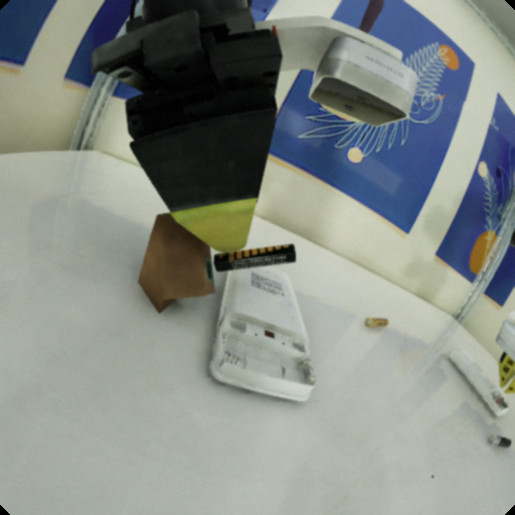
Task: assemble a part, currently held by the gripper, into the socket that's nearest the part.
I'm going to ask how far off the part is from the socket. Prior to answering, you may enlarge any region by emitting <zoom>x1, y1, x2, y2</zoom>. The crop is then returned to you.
<zoom>180, 210, 300, 330</zoom>
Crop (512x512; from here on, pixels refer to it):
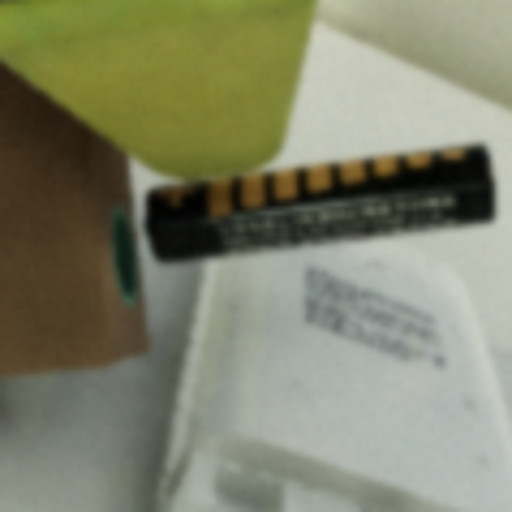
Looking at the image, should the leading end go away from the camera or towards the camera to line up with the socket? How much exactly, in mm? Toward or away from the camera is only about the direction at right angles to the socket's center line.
Unclear from this view: somewhere between 6 mm towards and 5 mm away. A closer look or another angle would help.
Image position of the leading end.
(146, 227)
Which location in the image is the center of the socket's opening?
(124, 255)
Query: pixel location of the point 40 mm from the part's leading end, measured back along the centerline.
(456, 186)
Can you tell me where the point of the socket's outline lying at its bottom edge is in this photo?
(129, 297)
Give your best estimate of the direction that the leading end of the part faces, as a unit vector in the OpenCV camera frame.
[-0.99, 0.13, 0.09]
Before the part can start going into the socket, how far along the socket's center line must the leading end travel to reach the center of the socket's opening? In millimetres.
4 mm
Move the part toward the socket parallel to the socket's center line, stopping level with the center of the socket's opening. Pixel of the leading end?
(119, 230)
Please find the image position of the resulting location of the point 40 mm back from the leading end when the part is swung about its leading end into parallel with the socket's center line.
(455, 190)
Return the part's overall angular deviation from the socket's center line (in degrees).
3.9°
